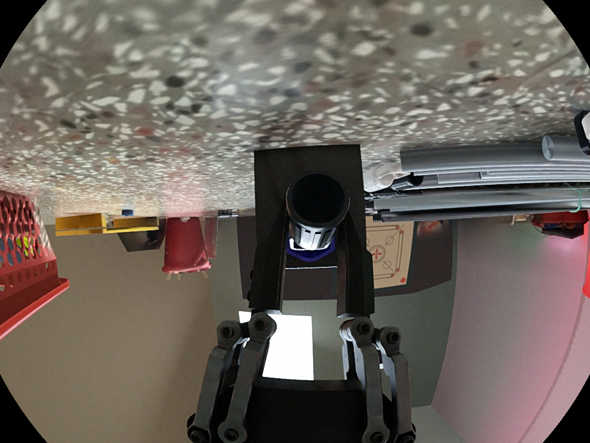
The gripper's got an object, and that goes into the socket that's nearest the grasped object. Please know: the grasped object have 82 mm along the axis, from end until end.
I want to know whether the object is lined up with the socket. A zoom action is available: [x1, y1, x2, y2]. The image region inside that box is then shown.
[190, 170, 380, 360]
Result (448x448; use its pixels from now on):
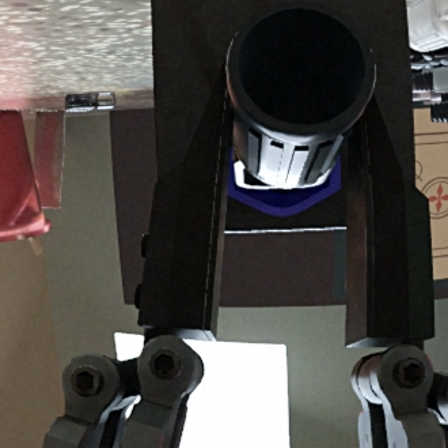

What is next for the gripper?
Tilt the object's rear end 4 degrees to the left and 20 degrees toward the bottom of the picture, pivoting on its leading end. Then push it straight in.

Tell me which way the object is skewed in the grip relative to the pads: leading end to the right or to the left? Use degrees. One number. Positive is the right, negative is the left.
1

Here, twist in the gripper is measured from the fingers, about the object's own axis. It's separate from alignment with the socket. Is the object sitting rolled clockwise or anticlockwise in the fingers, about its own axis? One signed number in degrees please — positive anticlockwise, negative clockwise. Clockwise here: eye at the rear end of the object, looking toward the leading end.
4
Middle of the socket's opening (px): (281, 171)
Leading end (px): (279, 173)
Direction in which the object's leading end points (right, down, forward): [0.01, 0.33, 0.94]

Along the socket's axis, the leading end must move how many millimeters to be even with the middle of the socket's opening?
Unclear when looking along the axis: about 0 to 9 mm. A side view would settle it.
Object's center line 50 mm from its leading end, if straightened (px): (273, 195)
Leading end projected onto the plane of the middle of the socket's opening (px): (279, 171)
